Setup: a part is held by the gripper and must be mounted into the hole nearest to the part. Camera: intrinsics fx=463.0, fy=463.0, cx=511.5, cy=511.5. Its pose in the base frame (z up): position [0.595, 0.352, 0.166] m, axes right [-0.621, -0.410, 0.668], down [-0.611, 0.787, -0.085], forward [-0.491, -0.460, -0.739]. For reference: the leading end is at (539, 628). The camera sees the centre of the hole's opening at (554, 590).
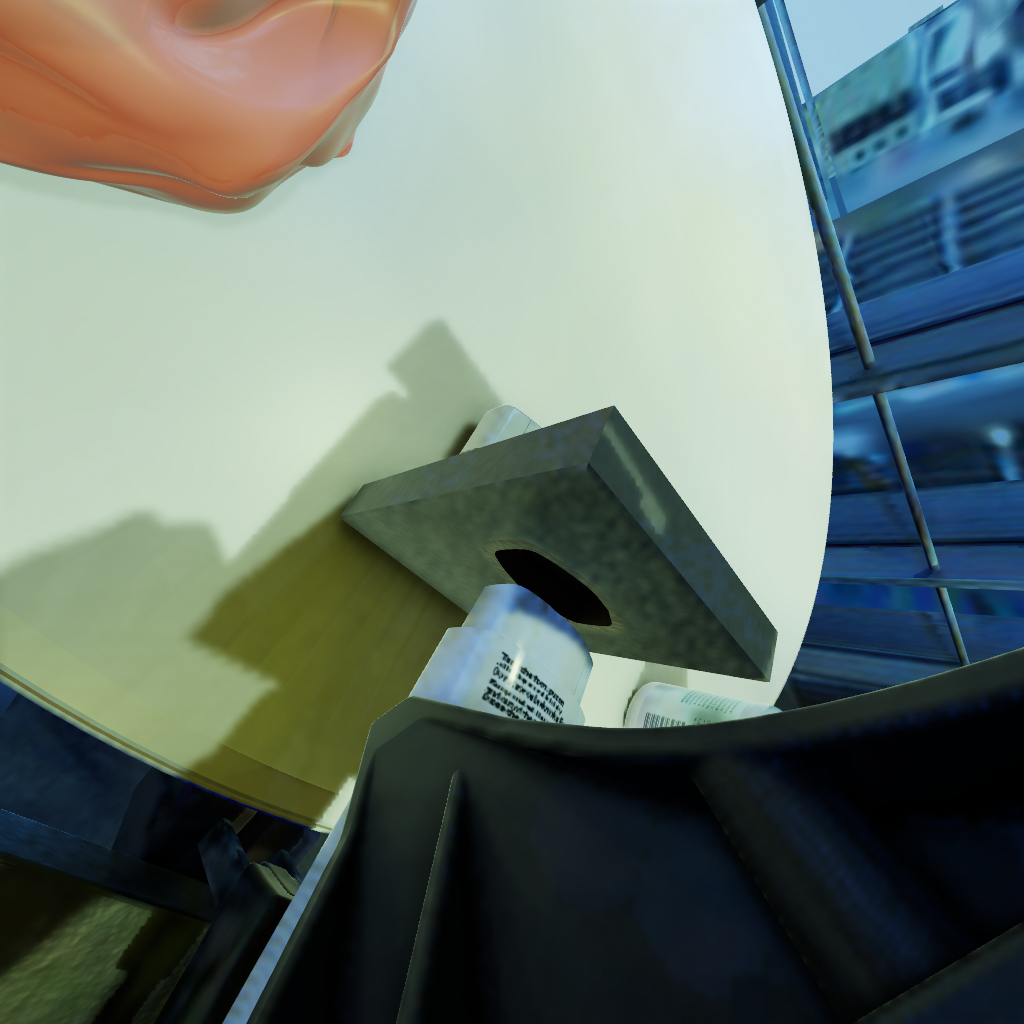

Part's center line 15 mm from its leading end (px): (518, 676)
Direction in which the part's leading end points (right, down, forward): [0.40, -0.70, 0.59]
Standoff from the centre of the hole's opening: 12 mm
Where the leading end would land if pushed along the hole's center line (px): (555, 590)
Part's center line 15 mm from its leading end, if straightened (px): (518, 678)
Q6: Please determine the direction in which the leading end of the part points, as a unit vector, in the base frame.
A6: [-0.11, -0.99, -0.11]
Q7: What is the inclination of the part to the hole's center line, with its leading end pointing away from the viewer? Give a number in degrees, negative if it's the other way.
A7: 9
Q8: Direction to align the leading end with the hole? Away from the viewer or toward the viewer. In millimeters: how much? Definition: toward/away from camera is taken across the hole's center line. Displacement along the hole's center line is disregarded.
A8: 0 mm
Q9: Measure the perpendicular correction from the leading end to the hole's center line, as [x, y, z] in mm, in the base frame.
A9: [0.1, 0.0, -0.3]
